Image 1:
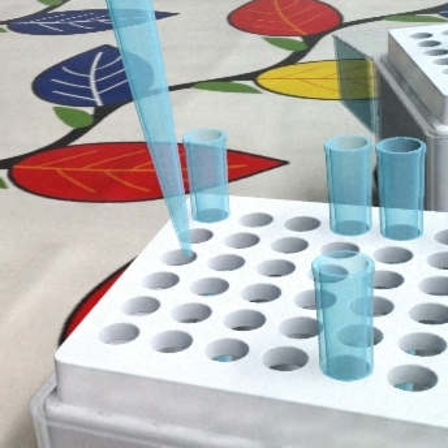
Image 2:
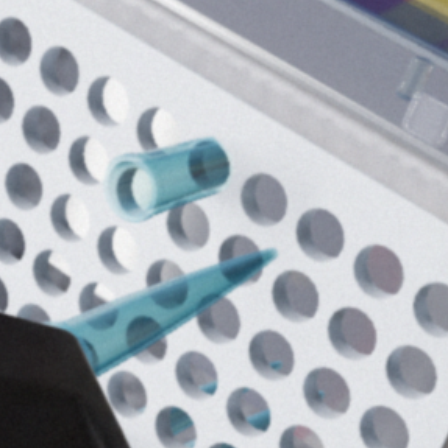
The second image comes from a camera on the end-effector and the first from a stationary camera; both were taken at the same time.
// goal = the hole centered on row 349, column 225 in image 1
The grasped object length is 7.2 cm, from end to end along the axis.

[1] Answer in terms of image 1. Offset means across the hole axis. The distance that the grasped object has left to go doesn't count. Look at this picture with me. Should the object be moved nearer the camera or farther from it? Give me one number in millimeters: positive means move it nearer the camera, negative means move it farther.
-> -2.4 mm
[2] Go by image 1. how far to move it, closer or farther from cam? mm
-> farther, 2.4 mm
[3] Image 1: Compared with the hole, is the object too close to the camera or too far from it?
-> Too close
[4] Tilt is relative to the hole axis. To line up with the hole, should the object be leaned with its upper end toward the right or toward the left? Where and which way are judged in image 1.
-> Its upper end should be leaned toward the right.
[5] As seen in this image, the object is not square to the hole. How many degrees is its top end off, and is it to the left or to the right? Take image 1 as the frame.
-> 7 degrees, to the left
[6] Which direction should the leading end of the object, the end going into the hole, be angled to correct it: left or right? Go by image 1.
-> left
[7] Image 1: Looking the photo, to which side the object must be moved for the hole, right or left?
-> Right
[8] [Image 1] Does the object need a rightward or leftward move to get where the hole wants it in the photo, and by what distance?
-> Rightward, 5.2 mm
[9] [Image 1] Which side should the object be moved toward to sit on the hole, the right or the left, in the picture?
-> right
